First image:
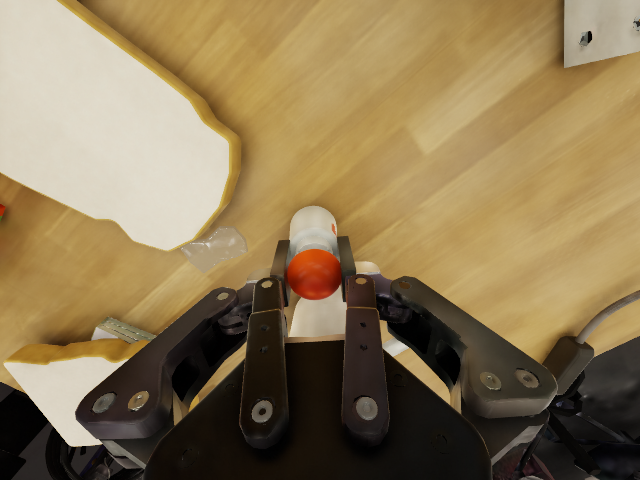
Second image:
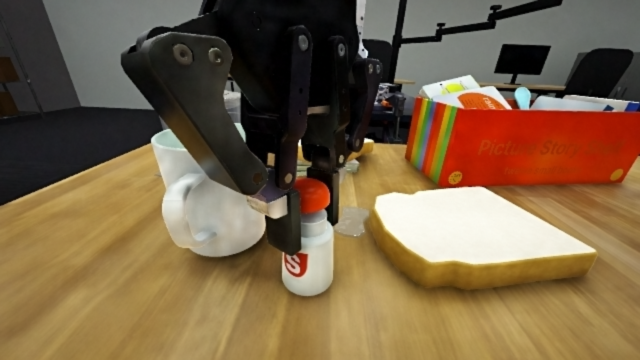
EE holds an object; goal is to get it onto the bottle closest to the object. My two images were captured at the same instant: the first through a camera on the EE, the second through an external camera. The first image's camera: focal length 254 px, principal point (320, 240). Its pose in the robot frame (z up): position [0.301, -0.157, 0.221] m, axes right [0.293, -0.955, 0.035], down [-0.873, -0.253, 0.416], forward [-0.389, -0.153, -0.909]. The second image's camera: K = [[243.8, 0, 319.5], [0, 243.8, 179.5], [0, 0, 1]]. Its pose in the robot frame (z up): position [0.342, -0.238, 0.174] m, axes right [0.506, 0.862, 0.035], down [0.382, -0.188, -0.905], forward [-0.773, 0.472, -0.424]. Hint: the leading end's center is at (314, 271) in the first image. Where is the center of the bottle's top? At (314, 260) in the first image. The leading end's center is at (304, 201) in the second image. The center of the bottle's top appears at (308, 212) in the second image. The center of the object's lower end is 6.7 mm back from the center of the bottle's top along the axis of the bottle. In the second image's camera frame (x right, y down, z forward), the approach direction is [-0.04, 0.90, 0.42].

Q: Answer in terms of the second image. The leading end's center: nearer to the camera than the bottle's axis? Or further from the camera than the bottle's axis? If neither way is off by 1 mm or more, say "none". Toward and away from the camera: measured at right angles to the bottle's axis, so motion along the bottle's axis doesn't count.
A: Further
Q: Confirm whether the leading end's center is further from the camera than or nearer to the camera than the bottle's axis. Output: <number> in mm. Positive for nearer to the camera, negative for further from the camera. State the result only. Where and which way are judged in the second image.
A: -2.2
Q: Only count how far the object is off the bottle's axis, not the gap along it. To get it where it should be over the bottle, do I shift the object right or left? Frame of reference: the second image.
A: right
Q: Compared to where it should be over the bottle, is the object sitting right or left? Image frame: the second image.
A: left
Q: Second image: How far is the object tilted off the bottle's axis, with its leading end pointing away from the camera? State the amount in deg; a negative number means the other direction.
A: -3
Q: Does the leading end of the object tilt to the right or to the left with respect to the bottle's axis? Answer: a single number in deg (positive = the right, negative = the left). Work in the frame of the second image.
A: +1
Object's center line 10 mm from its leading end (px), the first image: (314, 282)
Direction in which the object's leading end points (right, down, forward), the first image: [-0.02, -0.46, 0.89]
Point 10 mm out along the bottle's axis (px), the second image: (309, 198)
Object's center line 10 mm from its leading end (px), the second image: (304, 185)
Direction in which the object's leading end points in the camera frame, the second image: [-0.01, 0.92, 0.38]
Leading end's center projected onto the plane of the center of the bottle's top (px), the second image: (304, 210)
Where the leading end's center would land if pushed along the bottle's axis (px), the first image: (314, 265)
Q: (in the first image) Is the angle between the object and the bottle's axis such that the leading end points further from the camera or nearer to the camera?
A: Nearer
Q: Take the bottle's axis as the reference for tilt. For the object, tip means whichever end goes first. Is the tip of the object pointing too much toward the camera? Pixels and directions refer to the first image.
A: Yes
